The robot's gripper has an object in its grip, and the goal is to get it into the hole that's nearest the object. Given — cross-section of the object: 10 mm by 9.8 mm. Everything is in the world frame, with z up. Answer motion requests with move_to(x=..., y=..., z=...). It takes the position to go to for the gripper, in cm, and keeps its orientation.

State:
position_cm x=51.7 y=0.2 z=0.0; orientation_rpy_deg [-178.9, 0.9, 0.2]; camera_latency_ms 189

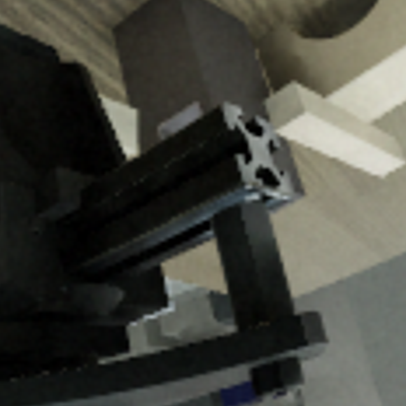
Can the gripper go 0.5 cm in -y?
move_to(x=51.7, y=-0.3, z=0.0)
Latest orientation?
[-178.9, 0.9, 0.2]
